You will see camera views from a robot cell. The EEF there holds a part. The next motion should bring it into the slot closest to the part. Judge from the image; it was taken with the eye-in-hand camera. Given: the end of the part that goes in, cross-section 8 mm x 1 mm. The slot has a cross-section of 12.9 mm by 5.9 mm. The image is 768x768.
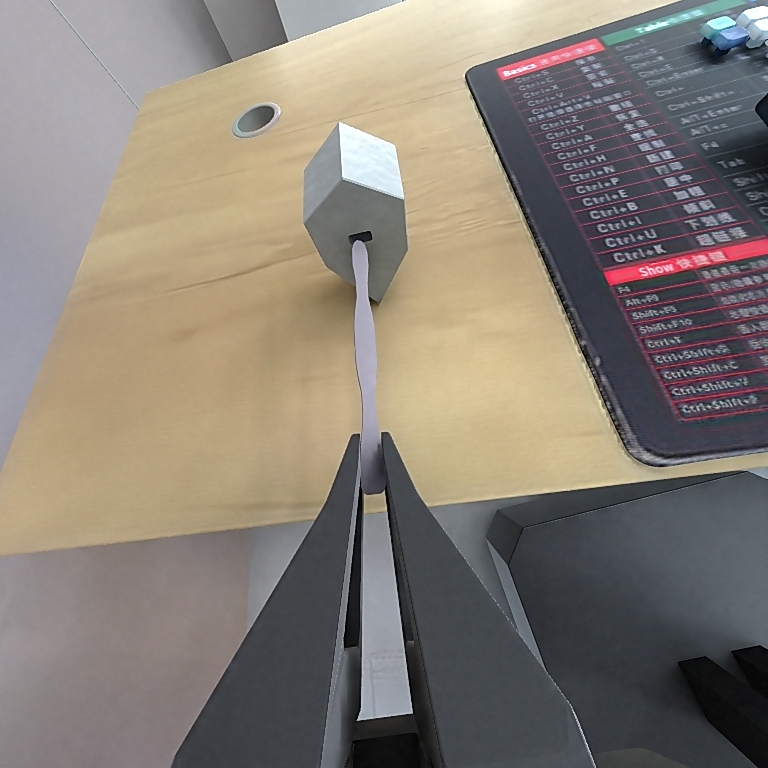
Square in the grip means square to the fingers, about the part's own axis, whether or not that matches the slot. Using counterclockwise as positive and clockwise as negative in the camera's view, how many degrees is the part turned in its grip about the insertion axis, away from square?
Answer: -12°
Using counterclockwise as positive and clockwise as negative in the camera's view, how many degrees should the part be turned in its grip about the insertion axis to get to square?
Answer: +12°
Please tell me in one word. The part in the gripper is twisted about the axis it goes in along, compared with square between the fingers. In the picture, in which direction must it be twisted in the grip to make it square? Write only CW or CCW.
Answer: CCW
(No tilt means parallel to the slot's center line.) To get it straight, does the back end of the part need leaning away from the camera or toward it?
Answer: Toward the camera
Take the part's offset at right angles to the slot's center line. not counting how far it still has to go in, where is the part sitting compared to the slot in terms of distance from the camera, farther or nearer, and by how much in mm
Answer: nearer, 3.8 mm
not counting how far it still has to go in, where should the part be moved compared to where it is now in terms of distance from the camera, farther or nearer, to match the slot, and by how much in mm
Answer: farther, 3.8 mm
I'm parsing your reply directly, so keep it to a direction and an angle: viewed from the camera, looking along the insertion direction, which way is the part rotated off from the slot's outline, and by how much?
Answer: clockwise 23°
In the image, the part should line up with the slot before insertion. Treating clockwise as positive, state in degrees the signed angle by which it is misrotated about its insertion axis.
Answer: +23°
